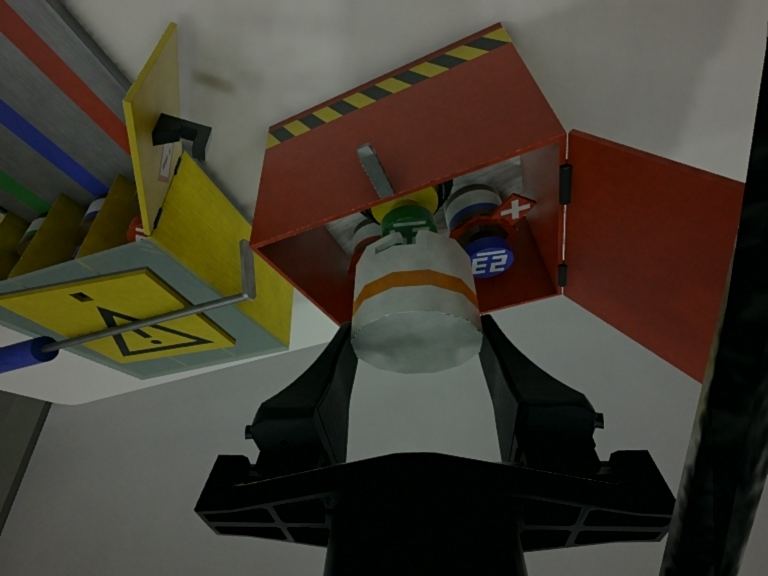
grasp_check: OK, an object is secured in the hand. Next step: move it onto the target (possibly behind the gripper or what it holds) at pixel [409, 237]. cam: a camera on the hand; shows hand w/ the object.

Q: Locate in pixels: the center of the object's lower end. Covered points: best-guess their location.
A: (413, 270)
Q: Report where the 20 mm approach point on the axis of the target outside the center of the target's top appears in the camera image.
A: (413, 264)
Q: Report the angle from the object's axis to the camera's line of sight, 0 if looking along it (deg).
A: 50.1
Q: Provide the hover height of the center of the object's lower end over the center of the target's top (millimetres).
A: 20
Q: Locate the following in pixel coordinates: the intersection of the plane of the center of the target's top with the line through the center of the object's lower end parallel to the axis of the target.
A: (408, 243)
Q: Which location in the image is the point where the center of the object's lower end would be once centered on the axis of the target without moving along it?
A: (413, 265)
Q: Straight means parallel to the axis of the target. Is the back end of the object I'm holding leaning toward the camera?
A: Yes.
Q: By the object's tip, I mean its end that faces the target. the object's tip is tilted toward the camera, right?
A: no
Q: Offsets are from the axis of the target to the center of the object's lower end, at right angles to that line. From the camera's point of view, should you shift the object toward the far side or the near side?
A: The near side
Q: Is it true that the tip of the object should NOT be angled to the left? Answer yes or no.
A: no
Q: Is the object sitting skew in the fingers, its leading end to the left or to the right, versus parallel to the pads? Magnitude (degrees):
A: 0.4° left
